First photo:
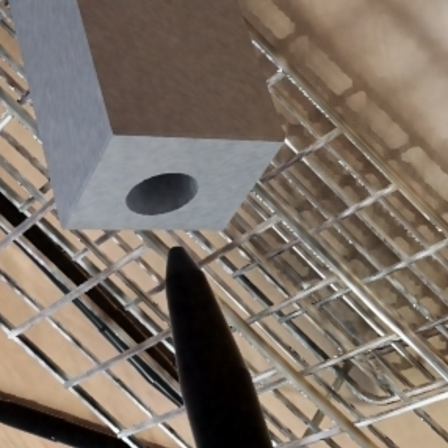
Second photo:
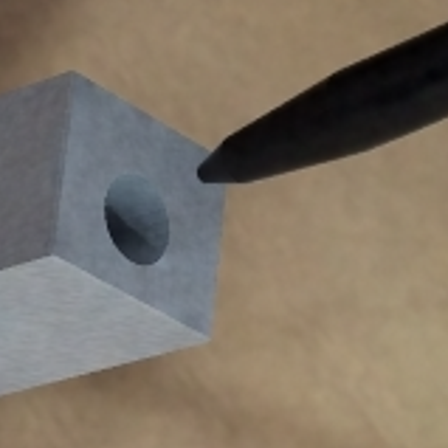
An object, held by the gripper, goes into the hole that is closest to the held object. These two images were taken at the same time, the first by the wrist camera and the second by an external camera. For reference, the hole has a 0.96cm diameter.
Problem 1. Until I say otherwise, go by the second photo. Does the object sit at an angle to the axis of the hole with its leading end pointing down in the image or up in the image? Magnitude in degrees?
5 deg down

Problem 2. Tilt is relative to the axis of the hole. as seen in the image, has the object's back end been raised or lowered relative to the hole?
it's been raised.

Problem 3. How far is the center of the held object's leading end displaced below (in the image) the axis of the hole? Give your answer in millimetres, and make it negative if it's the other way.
-2.3

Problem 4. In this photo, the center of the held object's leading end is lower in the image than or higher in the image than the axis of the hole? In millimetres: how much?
2.3 mm higher

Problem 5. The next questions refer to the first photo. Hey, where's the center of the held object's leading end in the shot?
(175, 249)

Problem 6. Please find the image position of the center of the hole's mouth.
(162, 194)

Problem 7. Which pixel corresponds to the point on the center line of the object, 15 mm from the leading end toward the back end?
(204, 350)

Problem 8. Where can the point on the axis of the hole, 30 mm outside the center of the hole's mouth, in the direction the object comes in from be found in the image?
(221, 402)

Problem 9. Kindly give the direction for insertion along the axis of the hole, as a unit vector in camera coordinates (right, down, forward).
[-0.26, -0.83, 0.49]

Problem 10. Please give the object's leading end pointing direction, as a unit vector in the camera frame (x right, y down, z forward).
[-0.26, -0.79, 0.56]

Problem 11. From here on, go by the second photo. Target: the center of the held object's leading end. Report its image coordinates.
(201, 175)

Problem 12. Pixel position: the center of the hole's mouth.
(137, 219)

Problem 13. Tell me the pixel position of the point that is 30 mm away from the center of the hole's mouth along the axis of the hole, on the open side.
(370, 150)

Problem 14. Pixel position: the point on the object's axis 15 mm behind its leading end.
(315, 126)

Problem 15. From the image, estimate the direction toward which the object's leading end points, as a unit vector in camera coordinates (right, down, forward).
[-0.72, 0.33, 0.61]

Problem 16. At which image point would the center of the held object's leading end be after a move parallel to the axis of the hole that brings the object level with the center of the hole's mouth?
(130, 197)

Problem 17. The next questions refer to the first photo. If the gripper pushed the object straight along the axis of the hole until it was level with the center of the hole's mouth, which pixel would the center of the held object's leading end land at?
(157, 185)
